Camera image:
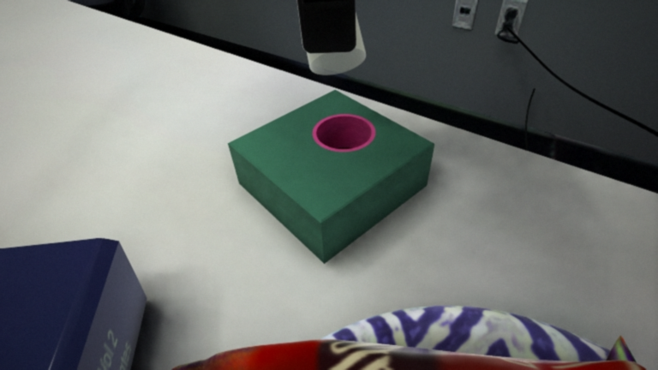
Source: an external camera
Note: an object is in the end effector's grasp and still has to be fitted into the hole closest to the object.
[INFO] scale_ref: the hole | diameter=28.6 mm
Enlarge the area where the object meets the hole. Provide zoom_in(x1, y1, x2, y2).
zoom_in(250, 0, 430, 180)
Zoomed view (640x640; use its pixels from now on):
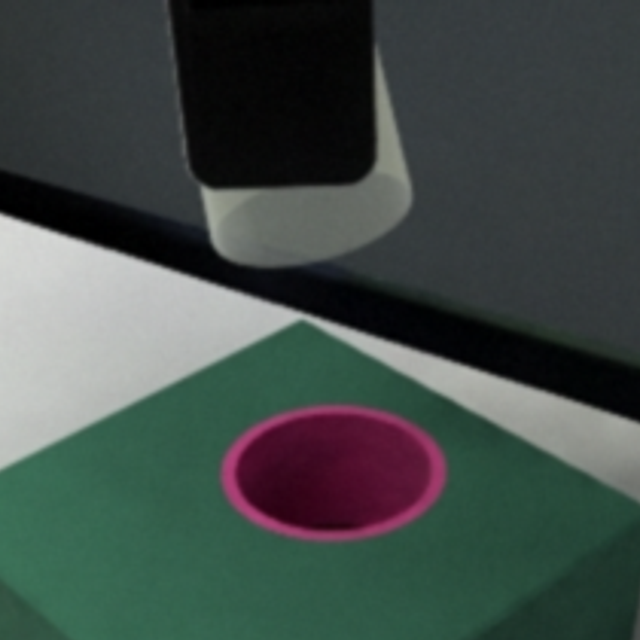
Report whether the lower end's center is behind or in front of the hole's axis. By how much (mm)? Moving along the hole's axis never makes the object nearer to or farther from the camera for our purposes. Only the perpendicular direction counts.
Behind, 6.4 mm
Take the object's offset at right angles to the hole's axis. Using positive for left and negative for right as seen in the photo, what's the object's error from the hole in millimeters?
+2.3 mm
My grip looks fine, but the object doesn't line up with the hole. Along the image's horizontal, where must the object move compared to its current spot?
To the right of it.
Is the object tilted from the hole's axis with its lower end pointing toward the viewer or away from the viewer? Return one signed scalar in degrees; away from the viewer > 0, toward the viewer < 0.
-2
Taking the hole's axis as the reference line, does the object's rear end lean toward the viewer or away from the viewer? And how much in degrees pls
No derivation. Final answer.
Away, 2°
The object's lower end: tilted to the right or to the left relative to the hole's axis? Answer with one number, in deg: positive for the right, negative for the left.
11
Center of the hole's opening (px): (333, 469)
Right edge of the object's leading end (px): (412, 195)
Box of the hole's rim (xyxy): [236, 413, 432, 531]
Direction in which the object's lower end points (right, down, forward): [0.22, 0.73, 0.65]
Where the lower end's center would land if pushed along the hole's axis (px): (317, 443)
